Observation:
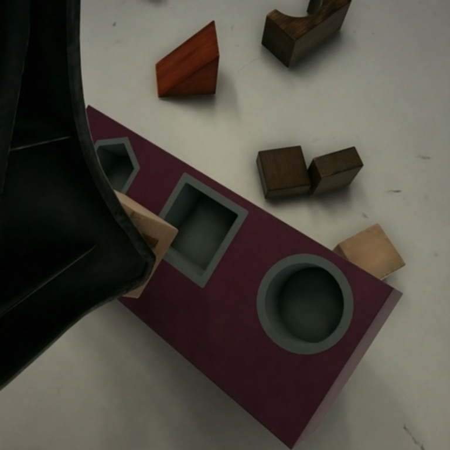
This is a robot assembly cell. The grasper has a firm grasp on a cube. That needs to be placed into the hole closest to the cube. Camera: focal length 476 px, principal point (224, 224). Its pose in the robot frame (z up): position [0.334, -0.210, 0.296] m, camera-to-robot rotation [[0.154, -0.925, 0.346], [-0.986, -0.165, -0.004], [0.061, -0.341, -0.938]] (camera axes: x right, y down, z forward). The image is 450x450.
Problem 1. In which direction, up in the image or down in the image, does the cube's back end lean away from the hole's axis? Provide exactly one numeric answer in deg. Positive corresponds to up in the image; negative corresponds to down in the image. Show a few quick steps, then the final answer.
Leading end at (132, 245)
10 mm back along its center line: (116, 240)
If it were straight, that would be at (115, 241)
The difference has a component of 1.1 px up in the image
At about 2.71 px/mm, that's 1.1 / 2.71 = 0.4 mm
Its back end leans asin(0.4 / 10) = 2° that way, so its leading end points down in the image
=> +2
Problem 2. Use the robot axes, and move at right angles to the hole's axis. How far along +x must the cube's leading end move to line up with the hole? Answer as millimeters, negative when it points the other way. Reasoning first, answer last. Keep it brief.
Move down in the image ≈ -13.9 mm, along [-0.95, 0.12, -0.29]
Move farther from the camera ≈ -6.6 mm, along [0.24, 0.88, -0.40]
x: -13.9 × -0.95 + -6.6 × 0.24 = 11.6 mm
=> +11.6
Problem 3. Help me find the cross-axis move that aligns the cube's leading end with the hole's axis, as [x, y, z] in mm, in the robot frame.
[11.6, -7.5, 6.7]
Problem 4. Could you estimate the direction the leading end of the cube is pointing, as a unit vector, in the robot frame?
[0.17, -0.43, -0.89]
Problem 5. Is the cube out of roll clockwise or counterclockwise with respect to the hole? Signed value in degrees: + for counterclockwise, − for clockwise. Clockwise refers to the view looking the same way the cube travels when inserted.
+1
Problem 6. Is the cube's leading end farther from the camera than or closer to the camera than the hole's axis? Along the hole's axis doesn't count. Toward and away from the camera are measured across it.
farther
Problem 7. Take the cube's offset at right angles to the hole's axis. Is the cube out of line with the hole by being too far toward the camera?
No
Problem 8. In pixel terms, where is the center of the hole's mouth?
(193, 228)
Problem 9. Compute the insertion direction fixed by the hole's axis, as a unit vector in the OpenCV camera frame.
[0.42, 0.18, 0.89]
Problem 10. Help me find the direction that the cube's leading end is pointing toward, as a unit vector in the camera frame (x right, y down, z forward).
[0.40, 0.22, 0.89]
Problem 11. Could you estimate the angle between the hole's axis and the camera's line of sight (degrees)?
31
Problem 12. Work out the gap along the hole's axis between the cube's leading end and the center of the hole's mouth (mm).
29.6
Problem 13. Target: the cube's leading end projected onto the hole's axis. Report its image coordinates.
(156, 214)
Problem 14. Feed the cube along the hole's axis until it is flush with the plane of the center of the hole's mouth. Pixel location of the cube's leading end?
(171, 254)
